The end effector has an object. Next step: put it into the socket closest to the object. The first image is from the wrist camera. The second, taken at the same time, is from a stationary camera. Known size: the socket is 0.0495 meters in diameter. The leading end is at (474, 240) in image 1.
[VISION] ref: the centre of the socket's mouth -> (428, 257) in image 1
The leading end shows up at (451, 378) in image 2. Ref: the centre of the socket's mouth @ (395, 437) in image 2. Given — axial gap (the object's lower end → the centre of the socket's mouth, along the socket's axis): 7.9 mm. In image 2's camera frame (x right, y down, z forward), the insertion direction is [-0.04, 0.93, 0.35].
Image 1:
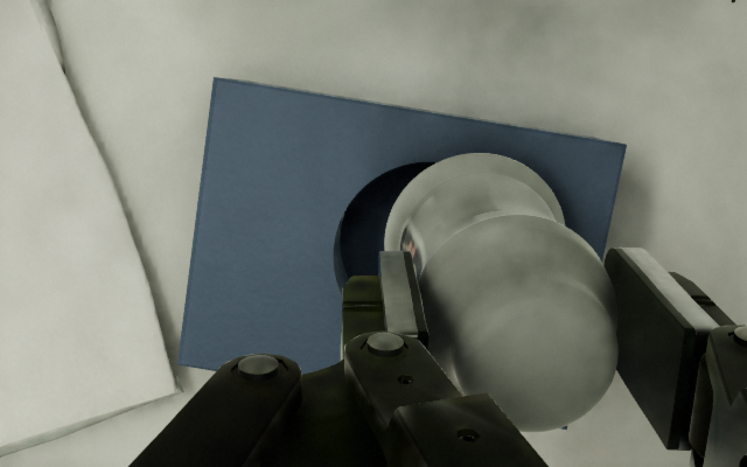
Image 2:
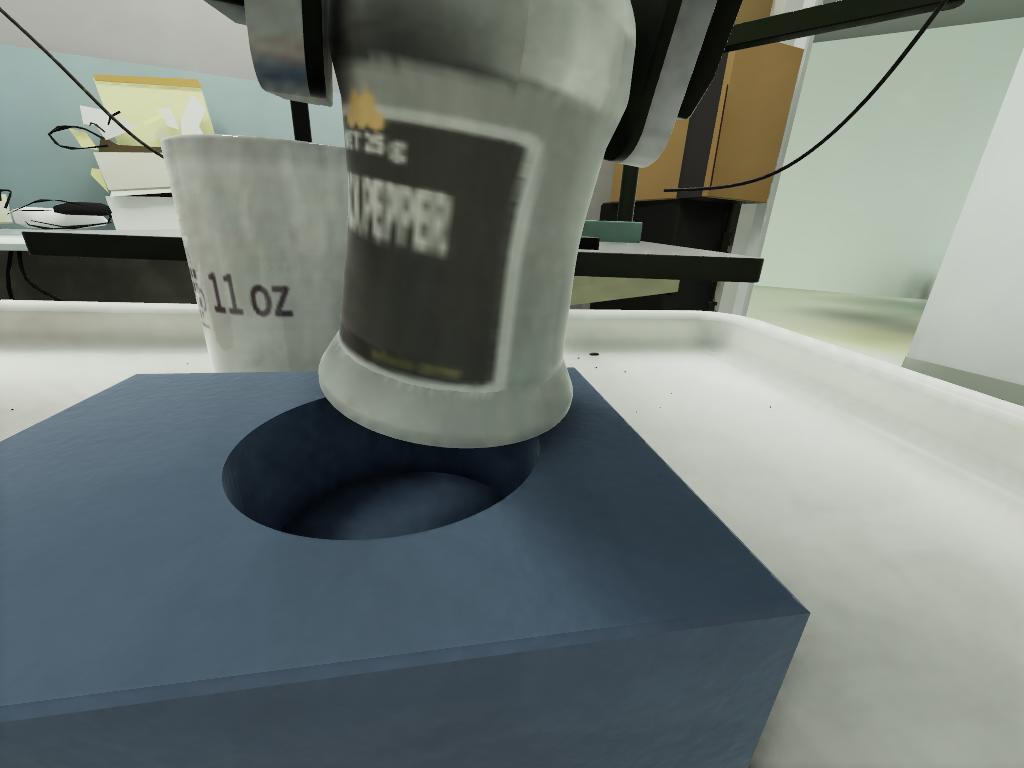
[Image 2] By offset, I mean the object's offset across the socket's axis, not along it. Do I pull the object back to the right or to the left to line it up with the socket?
left
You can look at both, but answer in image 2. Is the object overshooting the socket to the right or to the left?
right
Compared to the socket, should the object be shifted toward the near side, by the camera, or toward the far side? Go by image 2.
Toward the near side, 7.1 mm.
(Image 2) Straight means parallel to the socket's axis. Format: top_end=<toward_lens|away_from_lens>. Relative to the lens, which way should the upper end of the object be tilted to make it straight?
top_end=away_from_lens
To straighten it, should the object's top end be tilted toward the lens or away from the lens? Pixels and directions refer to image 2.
Away from the lens, 7 degrees.
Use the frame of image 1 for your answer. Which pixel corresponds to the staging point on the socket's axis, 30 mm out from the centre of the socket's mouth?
(432, 283)
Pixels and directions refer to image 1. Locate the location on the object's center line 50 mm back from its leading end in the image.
(515, 319)
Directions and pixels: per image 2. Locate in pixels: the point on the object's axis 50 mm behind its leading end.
(487, 42)
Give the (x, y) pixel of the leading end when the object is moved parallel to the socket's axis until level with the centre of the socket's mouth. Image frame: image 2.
(452, 416)
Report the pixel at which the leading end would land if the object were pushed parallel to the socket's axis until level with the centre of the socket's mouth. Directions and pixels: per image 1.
(471, 235)
